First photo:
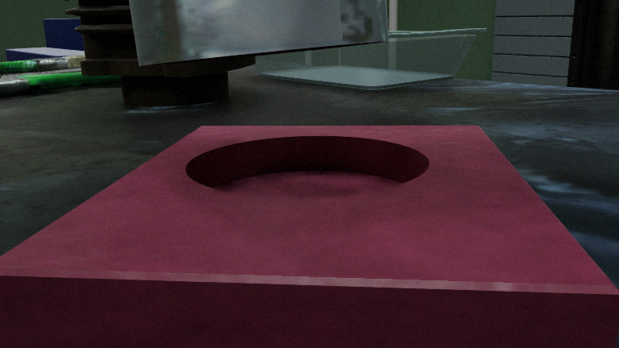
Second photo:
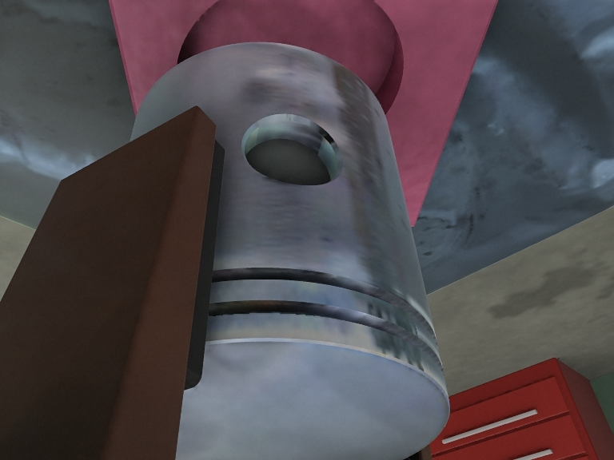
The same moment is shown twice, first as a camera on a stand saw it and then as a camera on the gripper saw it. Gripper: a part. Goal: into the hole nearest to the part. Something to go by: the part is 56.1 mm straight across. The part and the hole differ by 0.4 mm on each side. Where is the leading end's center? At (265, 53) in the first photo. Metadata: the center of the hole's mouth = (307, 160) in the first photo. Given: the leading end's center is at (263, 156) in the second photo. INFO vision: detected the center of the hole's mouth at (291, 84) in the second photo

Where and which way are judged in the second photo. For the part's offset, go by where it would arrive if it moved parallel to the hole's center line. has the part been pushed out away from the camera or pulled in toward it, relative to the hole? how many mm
pulled in toward the camera, 1.4 mm
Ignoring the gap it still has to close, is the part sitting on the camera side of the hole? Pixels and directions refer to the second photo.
Yes
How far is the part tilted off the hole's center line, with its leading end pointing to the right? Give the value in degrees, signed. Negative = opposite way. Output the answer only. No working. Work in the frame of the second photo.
4
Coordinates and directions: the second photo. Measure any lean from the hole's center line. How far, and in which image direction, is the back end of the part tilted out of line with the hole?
4° to the left
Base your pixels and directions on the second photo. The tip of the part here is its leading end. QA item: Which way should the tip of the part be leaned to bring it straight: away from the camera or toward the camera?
The tip should be leaned 4° toward the camera.
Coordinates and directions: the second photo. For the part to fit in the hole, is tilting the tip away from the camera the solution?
No
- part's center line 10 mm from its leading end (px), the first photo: (260, 8)
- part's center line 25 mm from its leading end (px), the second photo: (263, 243)
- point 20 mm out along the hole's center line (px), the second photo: (301, 140)
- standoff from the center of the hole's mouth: 25.1 mm
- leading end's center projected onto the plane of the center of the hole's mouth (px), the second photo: (256, 85)
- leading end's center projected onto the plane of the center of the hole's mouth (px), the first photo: (270, 160)
